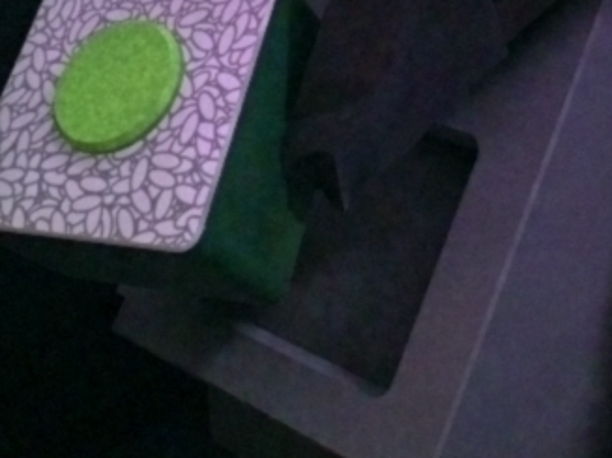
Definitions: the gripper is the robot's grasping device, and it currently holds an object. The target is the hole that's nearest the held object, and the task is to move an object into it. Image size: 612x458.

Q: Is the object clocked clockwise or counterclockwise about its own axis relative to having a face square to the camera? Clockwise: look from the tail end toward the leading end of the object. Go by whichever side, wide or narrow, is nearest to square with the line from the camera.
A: counterclockwise
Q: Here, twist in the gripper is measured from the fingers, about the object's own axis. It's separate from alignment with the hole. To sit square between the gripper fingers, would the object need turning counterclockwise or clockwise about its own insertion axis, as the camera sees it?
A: Clockwise
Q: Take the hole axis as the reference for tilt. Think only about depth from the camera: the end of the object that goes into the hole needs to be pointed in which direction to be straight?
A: Toward the camera
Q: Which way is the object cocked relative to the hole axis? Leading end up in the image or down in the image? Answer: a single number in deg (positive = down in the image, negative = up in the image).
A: 10
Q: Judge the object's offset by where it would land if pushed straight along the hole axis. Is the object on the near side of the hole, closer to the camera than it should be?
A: No
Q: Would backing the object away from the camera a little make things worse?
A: Yes
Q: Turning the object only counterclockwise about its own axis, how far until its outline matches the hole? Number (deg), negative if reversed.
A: -14
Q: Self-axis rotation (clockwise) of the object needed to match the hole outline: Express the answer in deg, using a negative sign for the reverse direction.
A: 14
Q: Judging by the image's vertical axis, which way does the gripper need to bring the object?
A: Down
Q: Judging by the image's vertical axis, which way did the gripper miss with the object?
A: Up
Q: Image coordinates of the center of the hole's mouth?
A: (331, 227)
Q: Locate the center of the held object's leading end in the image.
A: (207, 163)
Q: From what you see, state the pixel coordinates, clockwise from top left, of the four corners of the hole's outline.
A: (287, 81), (486, 134), (384, 404), (193, 309)
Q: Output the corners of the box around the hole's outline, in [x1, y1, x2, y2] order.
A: [193, 81, 486, 404]
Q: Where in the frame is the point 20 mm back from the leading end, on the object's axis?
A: (121, 96)
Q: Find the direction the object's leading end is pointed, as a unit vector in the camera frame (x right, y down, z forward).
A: [0.35, 0.42, 0.84]
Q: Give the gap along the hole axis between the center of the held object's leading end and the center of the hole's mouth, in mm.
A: 25.0 mm
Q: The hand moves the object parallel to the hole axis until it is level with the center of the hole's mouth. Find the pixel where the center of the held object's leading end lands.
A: (310, 207)
